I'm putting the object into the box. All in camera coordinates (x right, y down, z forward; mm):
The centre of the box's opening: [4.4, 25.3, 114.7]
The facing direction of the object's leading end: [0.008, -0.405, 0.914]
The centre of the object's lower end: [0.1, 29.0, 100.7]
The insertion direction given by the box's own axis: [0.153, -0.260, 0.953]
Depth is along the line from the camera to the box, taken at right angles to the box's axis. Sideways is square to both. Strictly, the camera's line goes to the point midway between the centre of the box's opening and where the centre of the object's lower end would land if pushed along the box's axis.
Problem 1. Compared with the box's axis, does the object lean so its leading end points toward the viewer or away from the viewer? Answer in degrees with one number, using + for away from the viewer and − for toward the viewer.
-6.7
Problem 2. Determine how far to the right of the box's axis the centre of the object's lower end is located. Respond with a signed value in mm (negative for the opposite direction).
-2.0
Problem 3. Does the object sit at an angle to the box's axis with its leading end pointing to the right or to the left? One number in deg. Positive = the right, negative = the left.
-10.0
